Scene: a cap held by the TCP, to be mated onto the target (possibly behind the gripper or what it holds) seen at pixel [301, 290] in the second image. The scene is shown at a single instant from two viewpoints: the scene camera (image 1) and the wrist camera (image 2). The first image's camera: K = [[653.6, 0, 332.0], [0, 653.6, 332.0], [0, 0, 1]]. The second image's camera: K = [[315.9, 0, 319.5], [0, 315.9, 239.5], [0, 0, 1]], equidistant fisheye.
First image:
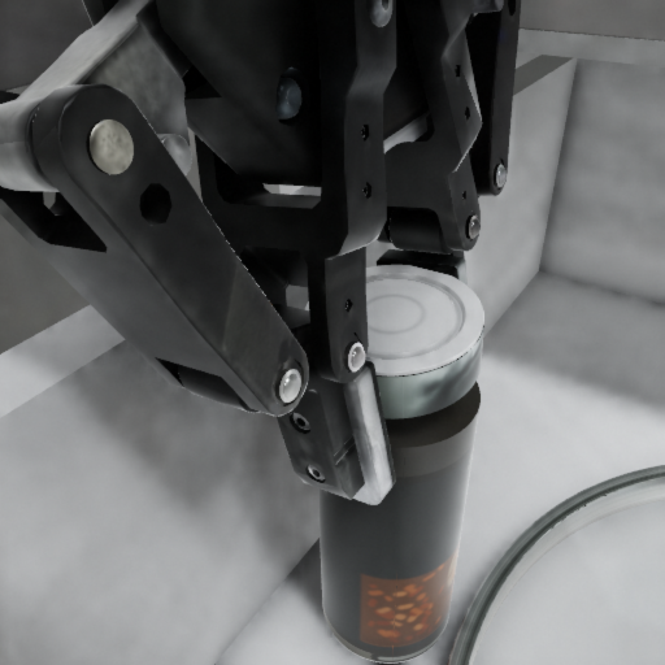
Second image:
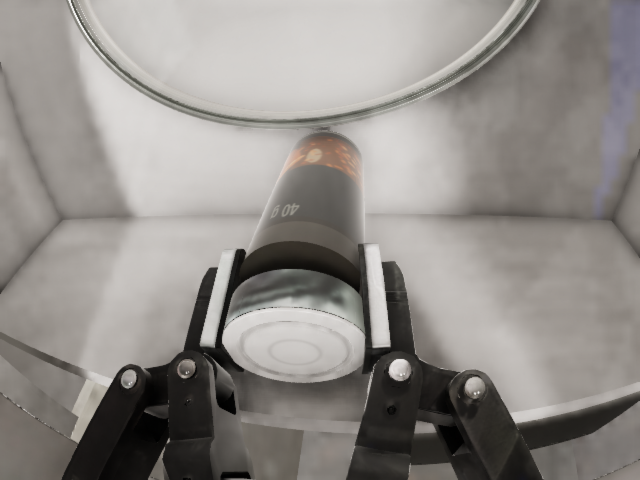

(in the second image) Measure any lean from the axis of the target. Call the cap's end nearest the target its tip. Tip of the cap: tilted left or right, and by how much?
Left by 5°
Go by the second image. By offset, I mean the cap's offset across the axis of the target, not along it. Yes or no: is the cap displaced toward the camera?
No
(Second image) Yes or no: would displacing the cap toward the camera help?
Yes
